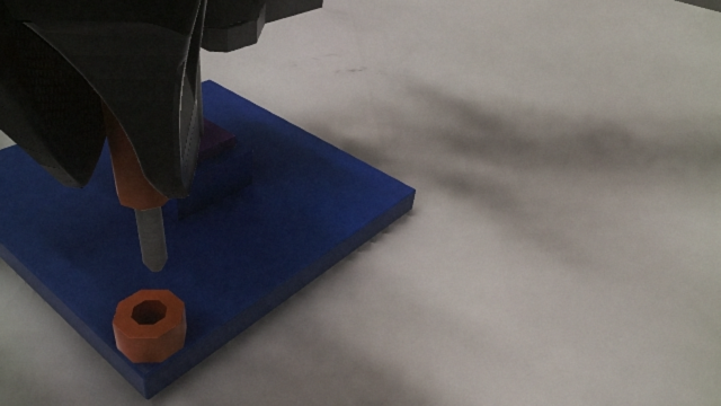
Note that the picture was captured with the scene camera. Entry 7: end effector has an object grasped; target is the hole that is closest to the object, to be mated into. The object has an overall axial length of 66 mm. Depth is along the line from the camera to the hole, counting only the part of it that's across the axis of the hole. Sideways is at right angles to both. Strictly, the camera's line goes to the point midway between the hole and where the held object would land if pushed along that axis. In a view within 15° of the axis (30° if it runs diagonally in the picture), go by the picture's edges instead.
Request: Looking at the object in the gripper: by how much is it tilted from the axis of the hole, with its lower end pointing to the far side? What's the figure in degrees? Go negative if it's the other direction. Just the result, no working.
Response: 1
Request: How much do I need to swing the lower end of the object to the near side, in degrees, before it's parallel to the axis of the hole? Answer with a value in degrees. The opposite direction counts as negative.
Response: 1
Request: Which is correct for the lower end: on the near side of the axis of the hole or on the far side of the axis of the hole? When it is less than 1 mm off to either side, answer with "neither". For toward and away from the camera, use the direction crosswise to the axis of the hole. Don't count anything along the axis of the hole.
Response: far side
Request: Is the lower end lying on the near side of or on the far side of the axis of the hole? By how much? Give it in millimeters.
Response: far side, 4.8 mm
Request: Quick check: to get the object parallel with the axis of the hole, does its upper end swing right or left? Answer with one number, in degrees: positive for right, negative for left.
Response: 1
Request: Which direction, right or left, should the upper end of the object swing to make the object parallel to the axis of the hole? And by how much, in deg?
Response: right, 1°
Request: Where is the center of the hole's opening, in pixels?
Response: (149, 312)
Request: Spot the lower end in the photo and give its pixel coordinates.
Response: (156, 268)
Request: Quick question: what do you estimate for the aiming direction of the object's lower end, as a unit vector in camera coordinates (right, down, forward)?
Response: [-0.10, 0.79, 0.60]
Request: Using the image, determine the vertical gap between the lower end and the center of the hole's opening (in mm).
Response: 13.1 mm
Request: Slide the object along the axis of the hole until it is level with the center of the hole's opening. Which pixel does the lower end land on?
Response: (160, 299)
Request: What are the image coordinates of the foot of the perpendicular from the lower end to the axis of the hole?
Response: (145, 281)
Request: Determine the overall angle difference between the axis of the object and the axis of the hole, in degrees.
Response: 1°
